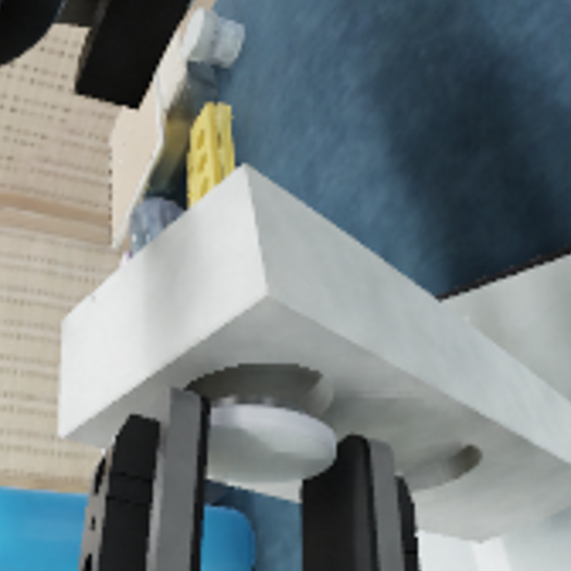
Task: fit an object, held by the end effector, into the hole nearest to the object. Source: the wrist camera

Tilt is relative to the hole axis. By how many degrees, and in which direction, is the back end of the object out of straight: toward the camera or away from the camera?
4°, away from the camera
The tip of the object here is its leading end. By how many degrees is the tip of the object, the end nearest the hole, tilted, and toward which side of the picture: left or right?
10° to the right
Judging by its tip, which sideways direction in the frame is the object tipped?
Right
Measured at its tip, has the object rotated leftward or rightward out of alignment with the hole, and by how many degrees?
Rightward, 10°
